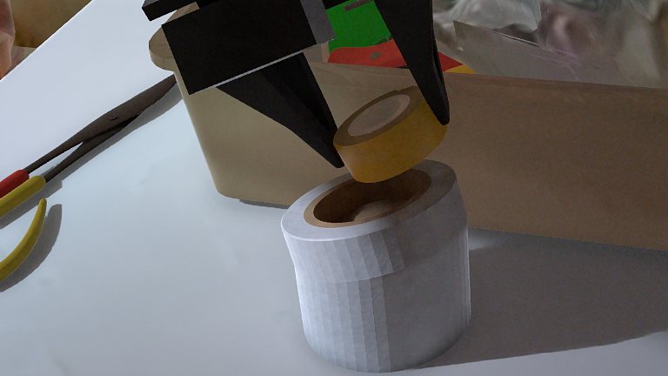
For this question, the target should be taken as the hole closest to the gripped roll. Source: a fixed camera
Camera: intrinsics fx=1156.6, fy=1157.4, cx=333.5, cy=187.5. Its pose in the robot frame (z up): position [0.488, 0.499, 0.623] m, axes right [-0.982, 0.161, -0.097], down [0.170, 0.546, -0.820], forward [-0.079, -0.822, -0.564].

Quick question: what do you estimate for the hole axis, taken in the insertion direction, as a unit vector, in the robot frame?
[-0.16, 0.26, -0.95]

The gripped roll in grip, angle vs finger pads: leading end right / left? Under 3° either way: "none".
right

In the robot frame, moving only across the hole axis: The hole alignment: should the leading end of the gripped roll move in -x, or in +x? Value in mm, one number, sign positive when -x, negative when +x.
-19

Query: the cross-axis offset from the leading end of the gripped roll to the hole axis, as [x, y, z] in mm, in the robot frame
[18.9, 15.0, 1.0]

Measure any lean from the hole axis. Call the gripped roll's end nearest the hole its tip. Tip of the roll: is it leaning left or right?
Right.

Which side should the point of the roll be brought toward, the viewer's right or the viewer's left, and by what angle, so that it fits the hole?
The viewer's left, 13°

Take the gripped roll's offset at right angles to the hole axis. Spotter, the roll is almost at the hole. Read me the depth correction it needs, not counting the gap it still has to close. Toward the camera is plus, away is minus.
+16 mm

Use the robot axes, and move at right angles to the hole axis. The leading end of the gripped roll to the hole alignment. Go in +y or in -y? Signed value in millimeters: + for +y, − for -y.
+15

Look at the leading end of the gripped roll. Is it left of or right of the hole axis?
right

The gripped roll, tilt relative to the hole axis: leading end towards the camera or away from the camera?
away

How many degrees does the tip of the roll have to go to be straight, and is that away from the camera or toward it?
3°, toward the camera

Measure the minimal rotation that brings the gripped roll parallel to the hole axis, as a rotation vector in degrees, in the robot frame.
[2, -12, -4]

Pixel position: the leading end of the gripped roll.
(400, 152)

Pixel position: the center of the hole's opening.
(366, 196)

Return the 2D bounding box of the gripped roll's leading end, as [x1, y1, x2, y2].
[353, 121, 448, 184]

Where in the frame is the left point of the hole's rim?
(313, 213)

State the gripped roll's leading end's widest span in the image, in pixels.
107

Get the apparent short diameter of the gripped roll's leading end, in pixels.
39

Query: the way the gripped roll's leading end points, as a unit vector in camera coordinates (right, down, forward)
[0.49, 0.79, 0.36]

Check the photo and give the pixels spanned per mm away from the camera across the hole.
0.9

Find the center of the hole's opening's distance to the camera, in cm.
45.4 cm

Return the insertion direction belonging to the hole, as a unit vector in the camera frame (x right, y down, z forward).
[0.29, 0.90, 0.33]

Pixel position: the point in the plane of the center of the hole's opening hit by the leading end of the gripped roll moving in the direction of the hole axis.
(406, 170)

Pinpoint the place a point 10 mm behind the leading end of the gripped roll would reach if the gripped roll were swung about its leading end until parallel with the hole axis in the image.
(393, 129)

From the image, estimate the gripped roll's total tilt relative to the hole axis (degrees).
13
